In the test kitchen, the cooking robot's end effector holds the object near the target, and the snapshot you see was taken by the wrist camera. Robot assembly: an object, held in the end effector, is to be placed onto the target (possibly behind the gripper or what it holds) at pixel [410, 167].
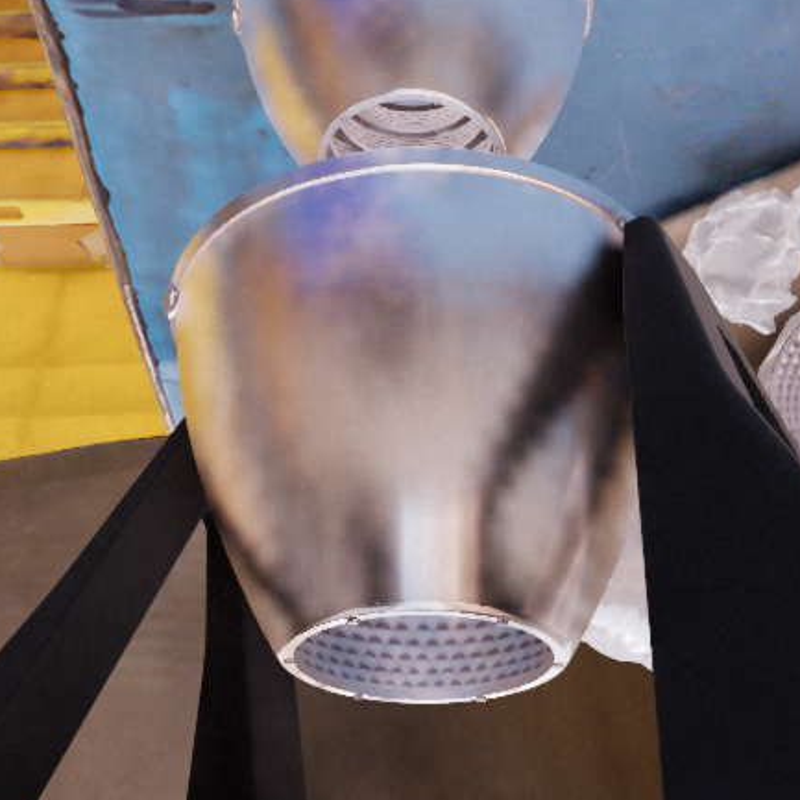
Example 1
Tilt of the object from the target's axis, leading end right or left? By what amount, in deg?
0 degrees
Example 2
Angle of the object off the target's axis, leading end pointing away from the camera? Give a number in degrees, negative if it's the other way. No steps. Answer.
0
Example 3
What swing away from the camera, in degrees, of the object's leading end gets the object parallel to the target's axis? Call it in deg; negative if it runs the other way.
0
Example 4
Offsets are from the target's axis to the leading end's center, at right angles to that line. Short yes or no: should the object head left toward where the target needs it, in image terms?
Yes
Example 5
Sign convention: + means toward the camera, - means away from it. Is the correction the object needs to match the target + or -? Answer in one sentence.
The correction is +.
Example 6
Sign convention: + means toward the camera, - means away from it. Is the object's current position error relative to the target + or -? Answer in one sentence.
The error is -.
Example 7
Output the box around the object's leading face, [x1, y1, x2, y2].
[170, 145, 674, 452]
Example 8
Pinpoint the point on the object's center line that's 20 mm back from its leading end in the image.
(422, 455)
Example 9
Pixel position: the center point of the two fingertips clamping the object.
(417, 341)
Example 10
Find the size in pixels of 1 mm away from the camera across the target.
4.4
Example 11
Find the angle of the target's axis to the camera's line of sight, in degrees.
43
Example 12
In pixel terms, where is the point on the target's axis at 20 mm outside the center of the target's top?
(408, 258)
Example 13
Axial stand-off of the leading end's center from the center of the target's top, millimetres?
31 mm
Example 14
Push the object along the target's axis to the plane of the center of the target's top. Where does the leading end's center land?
(422, 180)
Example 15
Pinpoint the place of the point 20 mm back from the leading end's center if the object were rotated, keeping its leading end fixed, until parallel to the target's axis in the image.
(421, 455)
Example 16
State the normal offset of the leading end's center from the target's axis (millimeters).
3
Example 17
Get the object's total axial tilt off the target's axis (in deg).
0
